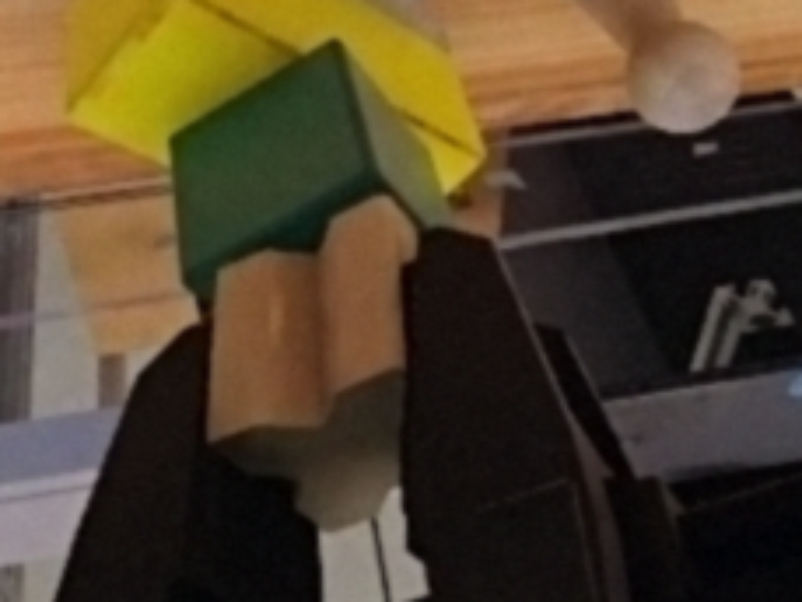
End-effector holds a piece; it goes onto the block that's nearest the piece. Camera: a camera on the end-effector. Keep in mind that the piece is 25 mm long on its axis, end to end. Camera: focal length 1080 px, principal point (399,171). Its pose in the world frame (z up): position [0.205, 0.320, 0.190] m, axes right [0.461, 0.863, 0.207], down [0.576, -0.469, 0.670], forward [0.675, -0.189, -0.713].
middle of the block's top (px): (336,290)
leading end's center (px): (351,286)
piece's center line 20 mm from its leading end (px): (357,421)
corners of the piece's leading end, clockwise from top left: (213,270), (384,190), (482,302), (323,368)
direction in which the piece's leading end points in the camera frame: [-0.06, -0.69, 0.72]
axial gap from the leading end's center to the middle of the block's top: 0.0033 m
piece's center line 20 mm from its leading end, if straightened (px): (382,418)
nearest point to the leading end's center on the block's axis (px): (340,309)
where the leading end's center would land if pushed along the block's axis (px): (347,267)
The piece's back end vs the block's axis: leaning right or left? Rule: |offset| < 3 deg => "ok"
left
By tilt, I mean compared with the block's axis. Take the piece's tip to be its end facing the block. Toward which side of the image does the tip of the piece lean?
Right
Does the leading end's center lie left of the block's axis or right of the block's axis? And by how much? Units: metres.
right, 0.0021 m
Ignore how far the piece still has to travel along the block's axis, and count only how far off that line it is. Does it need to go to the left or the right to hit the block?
left
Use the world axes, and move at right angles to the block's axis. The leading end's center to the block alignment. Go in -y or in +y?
-y
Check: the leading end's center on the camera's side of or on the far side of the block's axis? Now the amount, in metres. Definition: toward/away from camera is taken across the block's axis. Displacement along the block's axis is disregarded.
camera's side, 0.0038 m
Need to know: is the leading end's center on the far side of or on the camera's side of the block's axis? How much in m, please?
camera's side, 0.0038 m
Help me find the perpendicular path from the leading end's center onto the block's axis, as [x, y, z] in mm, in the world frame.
[2.8, -3.4, 0.0]
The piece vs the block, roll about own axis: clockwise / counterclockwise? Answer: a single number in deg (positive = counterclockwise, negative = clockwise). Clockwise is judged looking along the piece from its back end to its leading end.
1
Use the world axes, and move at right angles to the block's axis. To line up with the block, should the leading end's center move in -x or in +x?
+x
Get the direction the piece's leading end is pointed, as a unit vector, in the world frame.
[0.06, 0.13, -0.99]
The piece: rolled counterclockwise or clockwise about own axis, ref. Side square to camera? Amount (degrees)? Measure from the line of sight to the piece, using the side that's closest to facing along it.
counterclockwise, 31 deg
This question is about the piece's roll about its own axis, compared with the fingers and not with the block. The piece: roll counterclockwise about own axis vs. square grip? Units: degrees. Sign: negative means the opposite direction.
0
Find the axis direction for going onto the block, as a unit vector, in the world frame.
[0.00, 0.00, -1.00]
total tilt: 8 deg
